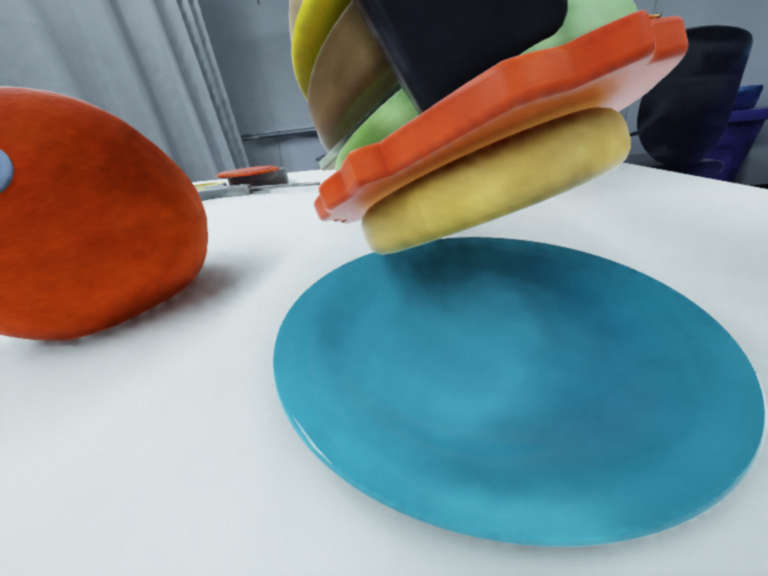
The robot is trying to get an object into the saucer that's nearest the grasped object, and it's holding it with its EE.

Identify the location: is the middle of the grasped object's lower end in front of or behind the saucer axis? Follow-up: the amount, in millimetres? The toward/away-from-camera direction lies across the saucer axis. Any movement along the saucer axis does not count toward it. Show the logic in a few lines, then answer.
Bottom at (484, 218), saucer at (468, 301)
Gap along the axis ≈ 18.5 mm
Pushed straight in, it lands at (479, 280)
Its miss has a component of 21.4 px away from the viewer
Scale that way ≈ 1.81 px/mm
Offset = 21.4 / 1.81 = 11.8 mm
So: Behind, 11.8 mm
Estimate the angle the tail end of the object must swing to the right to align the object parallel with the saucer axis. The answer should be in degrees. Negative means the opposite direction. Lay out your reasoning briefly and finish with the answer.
Bottom at (484, 218)
30 mm back along its center line: (446, 101)
If it were straight, that would be at (493, 77)
The difference has a component of 49.1 px to the left
At about 4.6 px/mm, that's 49.1 / 4.6 = 10.7 mm
Its tail end leans asin(10.7 / 30) = 21° that way, so its bottom points to the right
So: 21
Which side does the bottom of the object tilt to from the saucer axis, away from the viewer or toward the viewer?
Toward
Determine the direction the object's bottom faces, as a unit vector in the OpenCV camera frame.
[0.36, 0.92, 0.14]
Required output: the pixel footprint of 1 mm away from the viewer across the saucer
2.0
